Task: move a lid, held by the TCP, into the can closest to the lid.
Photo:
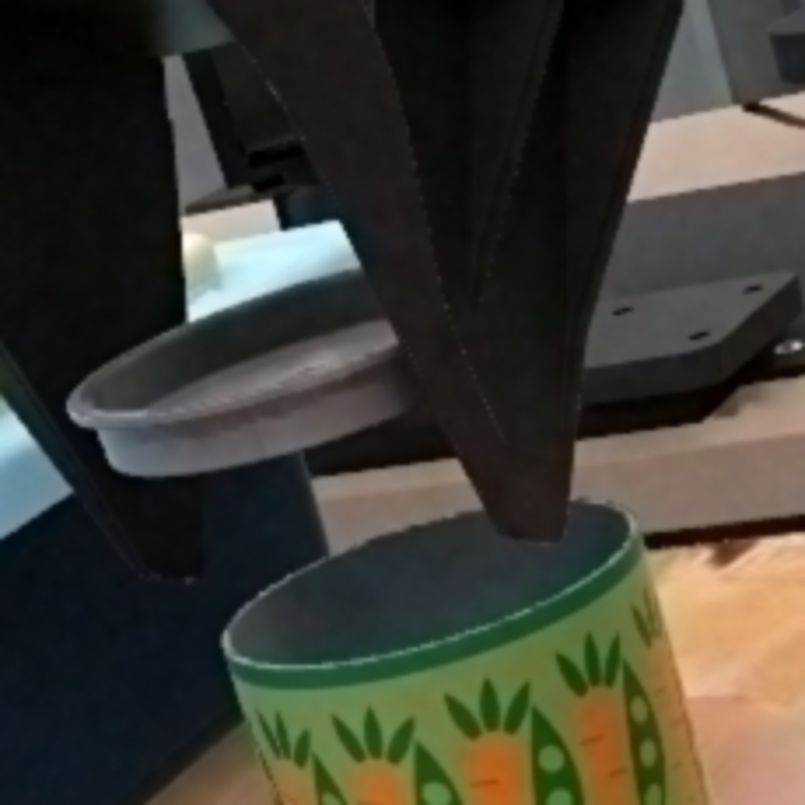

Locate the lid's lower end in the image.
(312, 395)
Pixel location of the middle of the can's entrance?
(428, 579)
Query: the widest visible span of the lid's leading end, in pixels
426
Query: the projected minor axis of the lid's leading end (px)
93
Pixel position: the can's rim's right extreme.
(628, 518)
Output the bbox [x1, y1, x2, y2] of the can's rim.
[230, 501, 630, 663]
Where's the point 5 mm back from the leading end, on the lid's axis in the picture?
(301, 361)
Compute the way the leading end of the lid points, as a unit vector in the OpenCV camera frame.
[0.29, 0.90, 0.32]
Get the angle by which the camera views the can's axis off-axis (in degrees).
73.8
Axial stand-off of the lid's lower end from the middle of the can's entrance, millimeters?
33.0 mm
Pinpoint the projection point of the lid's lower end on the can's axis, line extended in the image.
(363, 366)
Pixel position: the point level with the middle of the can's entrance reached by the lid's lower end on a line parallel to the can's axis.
(379, 611)
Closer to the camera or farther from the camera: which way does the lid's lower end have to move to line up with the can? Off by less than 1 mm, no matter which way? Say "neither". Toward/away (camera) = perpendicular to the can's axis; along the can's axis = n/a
Farther
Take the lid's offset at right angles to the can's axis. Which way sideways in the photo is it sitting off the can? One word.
left
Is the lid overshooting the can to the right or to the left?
left
